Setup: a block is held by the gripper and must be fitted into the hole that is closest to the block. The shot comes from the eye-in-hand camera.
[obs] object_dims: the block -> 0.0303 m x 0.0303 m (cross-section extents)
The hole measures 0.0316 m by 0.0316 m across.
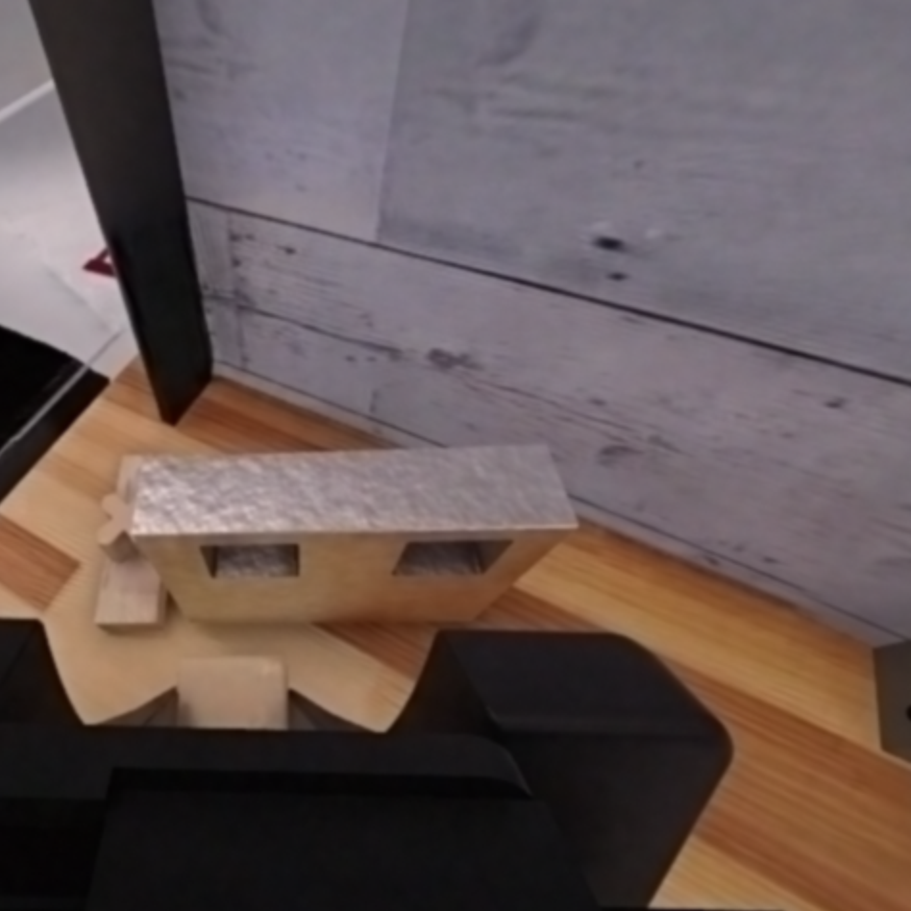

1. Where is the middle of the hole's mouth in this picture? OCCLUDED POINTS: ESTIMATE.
(252, 562)
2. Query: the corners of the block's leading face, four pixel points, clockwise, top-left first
(178, 653), (287, 654), (287, 674), (194, 673)
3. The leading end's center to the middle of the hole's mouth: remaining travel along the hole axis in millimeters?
31.4 mm
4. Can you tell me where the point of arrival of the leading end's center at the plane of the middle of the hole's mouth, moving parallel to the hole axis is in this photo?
(238, 562)
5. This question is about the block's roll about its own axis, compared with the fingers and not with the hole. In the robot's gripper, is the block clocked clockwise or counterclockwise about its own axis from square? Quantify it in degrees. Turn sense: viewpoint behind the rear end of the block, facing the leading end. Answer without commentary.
Counterclockwise, 5 degrees
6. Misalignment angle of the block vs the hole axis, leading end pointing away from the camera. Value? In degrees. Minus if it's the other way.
1
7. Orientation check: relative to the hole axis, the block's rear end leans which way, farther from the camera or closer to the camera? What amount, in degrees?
Closer, 1 degree
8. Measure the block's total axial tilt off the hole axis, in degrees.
1 degree
